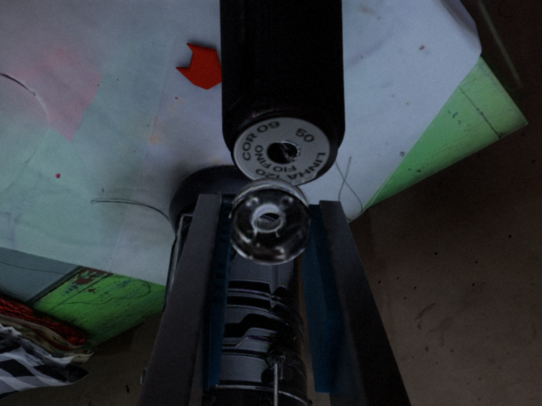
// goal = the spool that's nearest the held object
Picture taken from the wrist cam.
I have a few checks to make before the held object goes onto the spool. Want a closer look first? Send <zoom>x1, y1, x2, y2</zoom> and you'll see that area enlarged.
<zoom>150, 60, 390, 300</zoom>
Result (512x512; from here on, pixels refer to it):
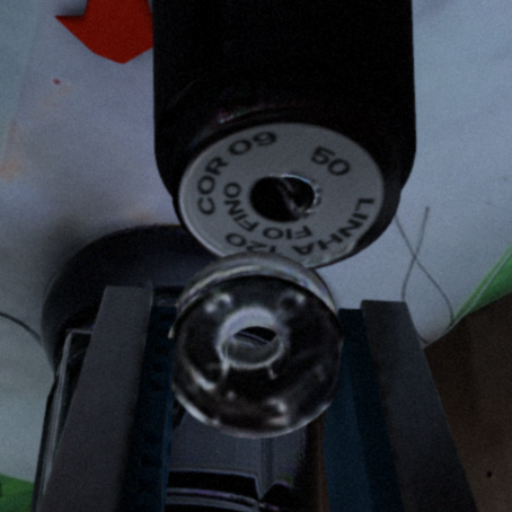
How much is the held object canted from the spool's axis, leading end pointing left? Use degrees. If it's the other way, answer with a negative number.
+2.1
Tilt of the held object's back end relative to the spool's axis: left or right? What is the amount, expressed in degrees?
2.1 deg right
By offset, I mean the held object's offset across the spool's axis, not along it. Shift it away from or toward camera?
Toward
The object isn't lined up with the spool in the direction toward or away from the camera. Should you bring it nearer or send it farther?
Nearer
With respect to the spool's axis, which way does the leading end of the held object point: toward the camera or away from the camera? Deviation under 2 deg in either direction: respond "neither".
away
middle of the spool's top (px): (286, 197)
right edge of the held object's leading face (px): (336, 323)
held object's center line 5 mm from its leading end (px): (255, 342)
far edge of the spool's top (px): (285, 273)
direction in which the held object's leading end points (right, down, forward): [-0.03, -0.42, 0.91]
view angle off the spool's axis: 44.8 deg
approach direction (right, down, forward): [0.01, -0.77, 0.64]
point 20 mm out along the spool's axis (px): (287, 308)
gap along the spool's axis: 20.8 mm
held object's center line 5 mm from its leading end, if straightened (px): (254, 356)
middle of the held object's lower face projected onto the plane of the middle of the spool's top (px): (255, 209)
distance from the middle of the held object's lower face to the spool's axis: 4.9 mm
